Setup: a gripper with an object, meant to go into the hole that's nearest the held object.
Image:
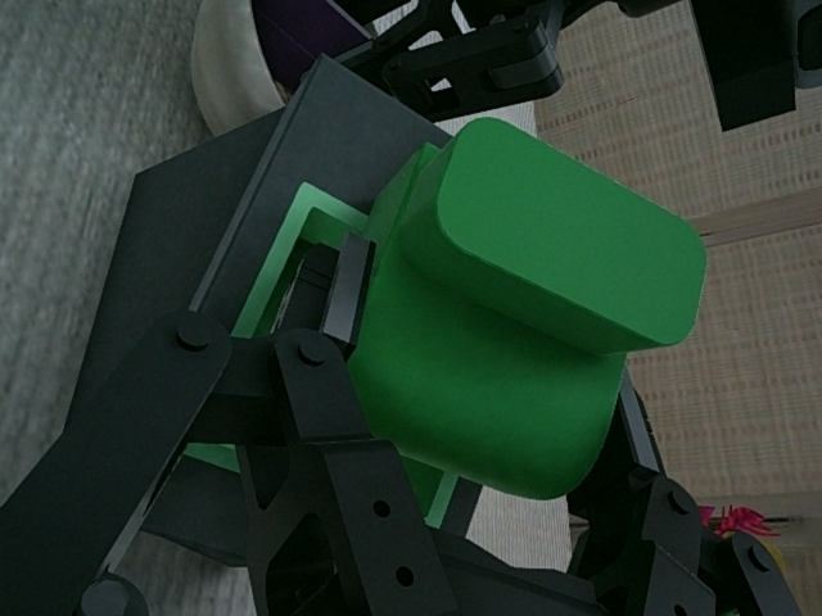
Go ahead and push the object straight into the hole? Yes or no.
No. Swing the object's rear end 6 degrees down in the image and 5 degrees away from the camera, pivoting on its leading end. Move the object 7 mm down in the image and 17 mm toward the camera. Then guide it straight in.
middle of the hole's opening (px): (371, 366)
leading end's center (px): (442, 344)
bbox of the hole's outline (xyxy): [204, 204, 504, 518]
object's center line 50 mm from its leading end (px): (539, 316)
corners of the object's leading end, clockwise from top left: (376, 195), (566, 286), (508, 495), (290, 414)
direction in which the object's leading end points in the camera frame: [-0.33, 0.17, 0.93]
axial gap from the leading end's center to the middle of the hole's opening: 7 mm
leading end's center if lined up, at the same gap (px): (381, 367)
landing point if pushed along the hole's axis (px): (430, 344)
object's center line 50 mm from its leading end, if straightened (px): (559, 344)
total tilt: 8 degrees
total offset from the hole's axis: 19 mm
